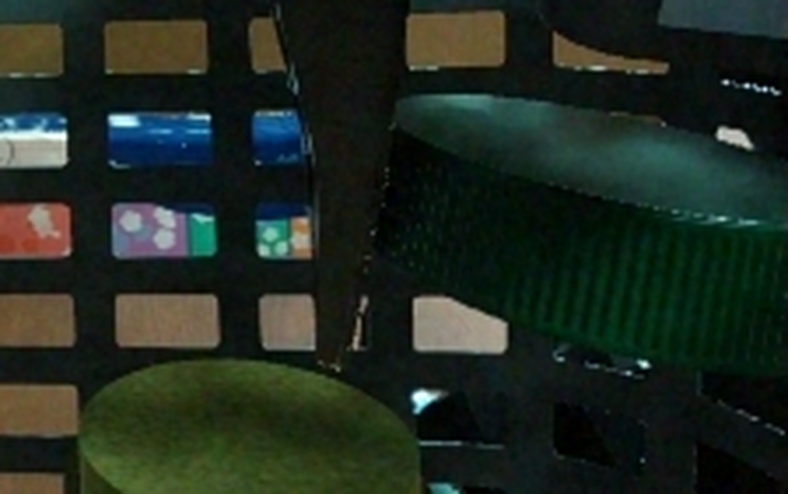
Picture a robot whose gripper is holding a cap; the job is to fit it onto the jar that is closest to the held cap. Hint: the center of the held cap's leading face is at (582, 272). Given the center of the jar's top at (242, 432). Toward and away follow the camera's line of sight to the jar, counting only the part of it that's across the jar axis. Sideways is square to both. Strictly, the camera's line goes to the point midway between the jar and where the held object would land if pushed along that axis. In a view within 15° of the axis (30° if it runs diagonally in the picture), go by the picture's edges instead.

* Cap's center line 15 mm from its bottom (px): (598, 181)
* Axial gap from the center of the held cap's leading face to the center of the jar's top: 36.5 mm
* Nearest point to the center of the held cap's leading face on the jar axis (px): (237, 236)
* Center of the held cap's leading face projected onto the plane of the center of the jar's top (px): (581, 492)
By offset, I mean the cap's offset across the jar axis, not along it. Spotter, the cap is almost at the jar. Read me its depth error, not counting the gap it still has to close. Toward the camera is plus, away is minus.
+2.7 mm
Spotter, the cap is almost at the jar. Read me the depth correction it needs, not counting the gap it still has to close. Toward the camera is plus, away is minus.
-2.7 mm
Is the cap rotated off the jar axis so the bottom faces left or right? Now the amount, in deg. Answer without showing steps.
8 degrees left
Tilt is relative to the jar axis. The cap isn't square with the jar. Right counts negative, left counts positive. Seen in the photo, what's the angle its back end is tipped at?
-8°
